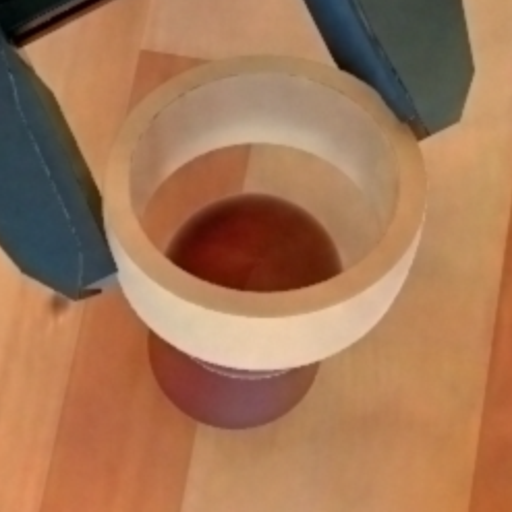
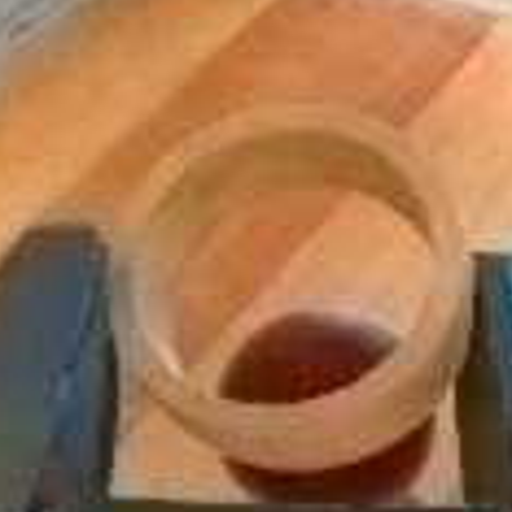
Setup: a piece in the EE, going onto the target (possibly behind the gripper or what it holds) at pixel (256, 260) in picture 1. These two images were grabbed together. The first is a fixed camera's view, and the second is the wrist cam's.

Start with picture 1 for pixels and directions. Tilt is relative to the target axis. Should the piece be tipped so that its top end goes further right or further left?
right

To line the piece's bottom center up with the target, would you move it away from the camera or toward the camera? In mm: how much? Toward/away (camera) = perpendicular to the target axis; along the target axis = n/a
Toward, 0.4 mm

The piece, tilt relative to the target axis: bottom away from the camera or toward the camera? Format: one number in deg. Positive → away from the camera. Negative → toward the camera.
-15.0
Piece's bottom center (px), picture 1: (257, 239)
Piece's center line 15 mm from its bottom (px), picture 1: (262, 177)
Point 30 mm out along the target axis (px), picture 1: (273, 197)
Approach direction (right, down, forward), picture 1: [0.07, 0.20, 0.98]
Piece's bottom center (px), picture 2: (306, 310)
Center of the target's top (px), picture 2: (312, 351)
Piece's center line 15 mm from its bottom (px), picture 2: (279, 260)
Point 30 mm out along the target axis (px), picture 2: (284, 194)
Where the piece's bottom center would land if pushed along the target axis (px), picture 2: (314, 355)
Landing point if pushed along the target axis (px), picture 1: (252, 257)

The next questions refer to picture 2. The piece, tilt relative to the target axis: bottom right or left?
Right
